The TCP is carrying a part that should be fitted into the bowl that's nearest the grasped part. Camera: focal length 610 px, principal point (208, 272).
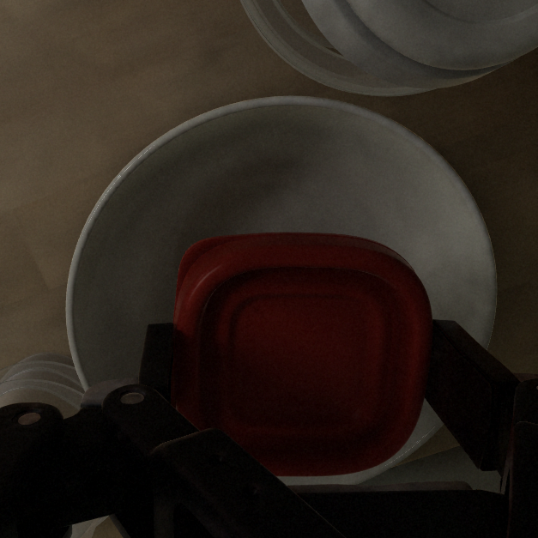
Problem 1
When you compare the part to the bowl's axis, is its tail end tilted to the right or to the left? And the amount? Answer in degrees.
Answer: Right, 1 degree
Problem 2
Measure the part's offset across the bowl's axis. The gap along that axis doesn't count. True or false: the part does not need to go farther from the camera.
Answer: False
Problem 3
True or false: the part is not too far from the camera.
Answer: True
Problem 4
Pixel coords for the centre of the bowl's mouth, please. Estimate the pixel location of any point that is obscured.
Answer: (282, 321)
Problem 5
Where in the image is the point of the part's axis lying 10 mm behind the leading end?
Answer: (298, 364)
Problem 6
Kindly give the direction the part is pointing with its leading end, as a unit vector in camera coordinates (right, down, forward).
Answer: [-0.03, -0.31, 0.95]
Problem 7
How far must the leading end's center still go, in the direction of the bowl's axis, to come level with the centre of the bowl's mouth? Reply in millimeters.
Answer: 37 mm
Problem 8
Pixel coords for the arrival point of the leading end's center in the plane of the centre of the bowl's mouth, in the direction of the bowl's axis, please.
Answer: (276, 302)
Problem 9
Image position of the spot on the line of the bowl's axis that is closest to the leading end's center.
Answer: (298, 370)
